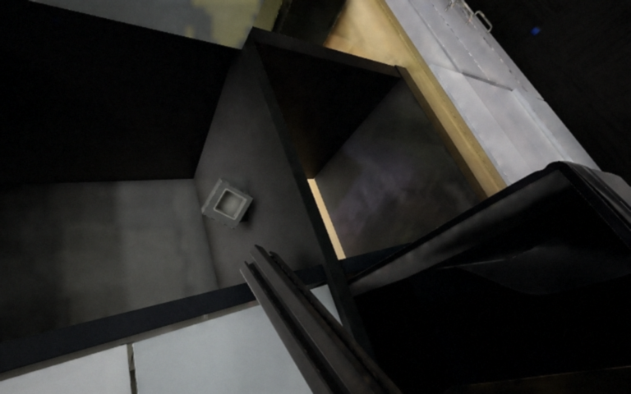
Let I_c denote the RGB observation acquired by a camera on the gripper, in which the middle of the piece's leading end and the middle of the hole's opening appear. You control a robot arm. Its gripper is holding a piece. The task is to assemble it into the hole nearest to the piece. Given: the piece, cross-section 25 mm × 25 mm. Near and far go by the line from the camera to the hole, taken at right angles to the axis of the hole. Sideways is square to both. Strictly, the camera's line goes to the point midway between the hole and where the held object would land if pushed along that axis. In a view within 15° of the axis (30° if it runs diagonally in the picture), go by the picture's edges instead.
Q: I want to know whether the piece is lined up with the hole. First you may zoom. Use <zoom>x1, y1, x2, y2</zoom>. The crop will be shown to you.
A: <zoom>160, 140, 340, 320</zoom>
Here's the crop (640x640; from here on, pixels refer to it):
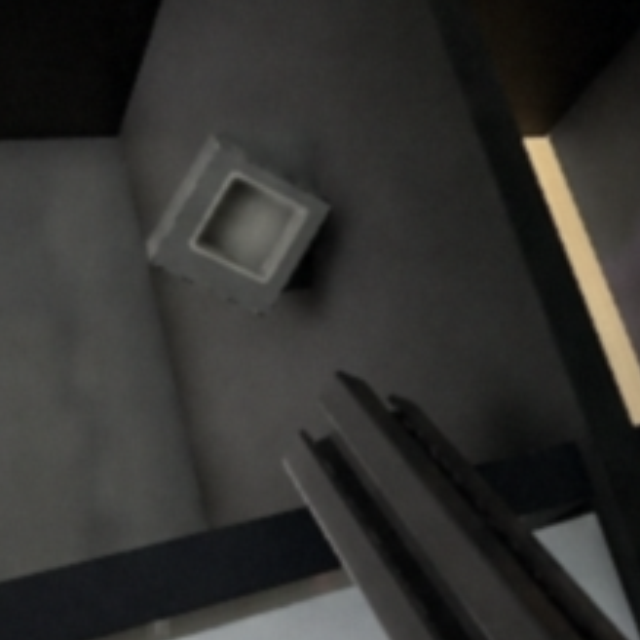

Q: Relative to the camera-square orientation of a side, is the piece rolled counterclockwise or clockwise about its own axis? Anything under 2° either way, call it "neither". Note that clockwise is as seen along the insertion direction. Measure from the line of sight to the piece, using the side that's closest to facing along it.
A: Counterclockwise

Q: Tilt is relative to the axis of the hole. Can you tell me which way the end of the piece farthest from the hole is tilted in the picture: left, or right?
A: Right

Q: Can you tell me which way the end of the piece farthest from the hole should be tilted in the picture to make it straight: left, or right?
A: Left

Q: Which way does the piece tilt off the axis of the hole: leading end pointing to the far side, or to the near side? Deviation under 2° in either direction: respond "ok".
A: Near side

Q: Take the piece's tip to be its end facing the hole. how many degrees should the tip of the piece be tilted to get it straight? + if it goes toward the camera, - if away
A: -7°

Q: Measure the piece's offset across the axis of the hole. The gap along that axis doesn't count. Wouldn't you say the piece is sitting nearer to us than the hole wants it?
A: No

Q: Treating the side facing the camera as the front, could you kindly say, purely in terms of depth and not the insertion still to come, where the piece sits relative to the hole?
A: Behind it
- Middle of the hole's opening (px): [249, 228]
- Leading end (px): [351, 433]
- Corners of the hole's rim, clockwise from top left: [234, 175], [304, 212], [264, 279], [193, 244]
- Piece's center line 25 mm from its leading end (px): [390, 484]
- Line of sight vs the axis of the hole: 15°
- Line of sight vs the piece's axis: 34°

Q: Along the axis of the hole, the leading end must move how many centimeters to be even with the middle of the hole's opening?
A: Can't tell exactly from nearly end-on: probably 14.50 to 18.70 cm. A side view would help.
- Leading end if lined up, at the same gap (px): [334, 386]
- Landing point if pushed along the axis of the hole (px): [261, 258]
